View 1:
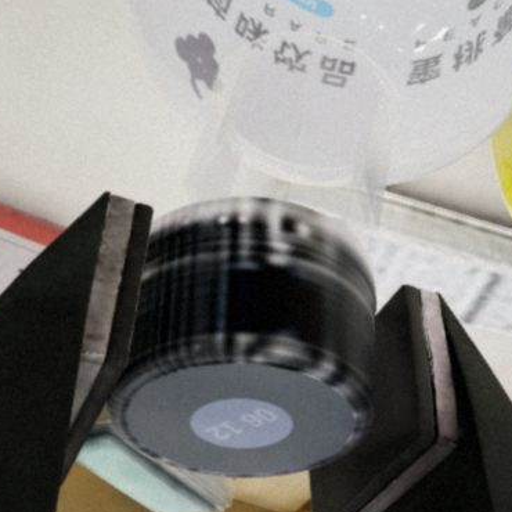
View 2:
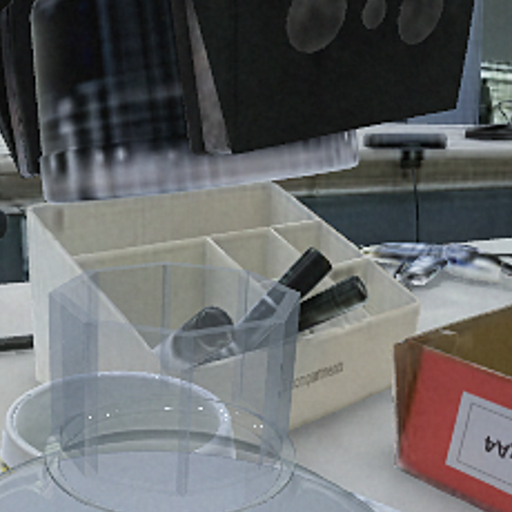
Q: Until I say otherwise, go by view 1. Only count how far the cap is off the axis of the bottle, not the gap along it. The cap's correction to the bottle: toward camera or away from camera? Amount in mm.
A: Toward camera, 1.9 mm.
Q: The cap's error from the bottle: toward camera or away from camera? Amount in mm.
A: Away from camera, 1.9 mm.
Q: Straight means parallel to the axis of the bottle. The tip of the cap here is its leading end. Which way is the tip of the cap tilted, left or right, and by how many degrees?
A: Left, 10 degrees
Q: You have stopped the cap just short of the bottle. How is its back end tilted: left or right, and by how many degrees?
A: Right, 10°
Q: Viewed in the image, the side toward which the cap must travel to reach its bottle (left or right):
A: Right
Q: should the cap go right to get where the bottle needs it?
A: yes
